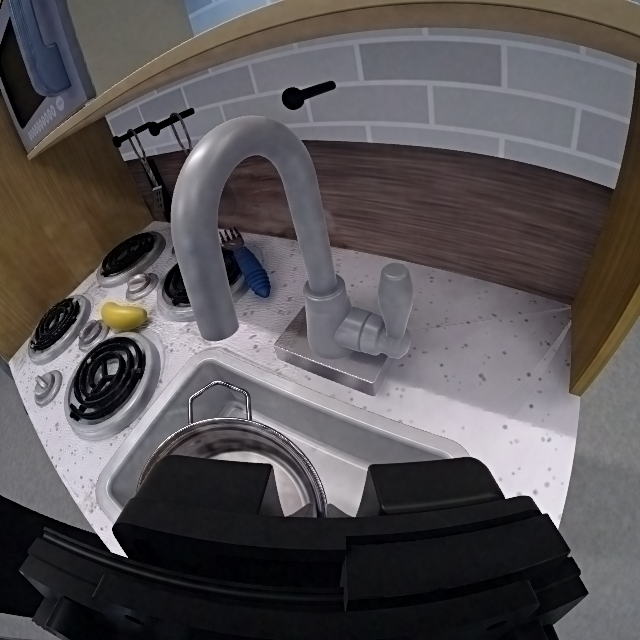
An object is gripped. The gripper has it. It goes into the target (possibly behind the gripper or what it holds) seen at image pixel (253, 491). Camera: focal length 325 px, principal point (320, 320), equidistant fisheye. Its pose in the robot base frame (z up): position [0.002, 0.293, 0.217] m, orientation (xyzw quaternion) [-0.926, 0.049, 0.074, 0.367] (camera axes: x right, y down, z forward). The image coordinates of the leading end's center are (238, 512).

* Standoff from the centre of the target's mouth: 37 mm

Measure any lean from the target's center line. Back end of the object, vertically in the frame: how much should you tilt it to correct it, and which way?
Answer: 5°, up

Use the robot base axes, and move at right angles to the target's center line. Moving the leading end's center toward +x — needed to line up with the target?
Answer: No

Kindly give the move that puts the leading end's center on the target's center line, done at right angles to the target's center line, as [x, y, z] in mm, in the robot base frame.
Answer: [-6.1, 22.1, 0.0]

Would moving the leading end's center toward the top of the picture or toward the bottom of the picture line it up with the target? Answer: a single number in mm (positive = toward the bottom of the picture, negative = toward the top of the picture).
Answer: -17

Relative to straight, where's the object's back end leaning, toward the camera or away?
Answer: It's leaning toward the camera.
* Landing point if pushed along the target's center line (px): (260, 522)
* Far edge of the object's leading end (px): (181, 478)

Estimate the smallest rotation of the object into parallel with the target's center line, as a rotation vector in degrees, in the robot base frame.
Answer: [-10, -9, 0]

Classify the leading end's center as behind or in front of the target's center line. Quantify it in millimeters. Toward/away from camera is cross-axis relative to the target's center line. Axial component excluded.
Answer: 16 mm in front
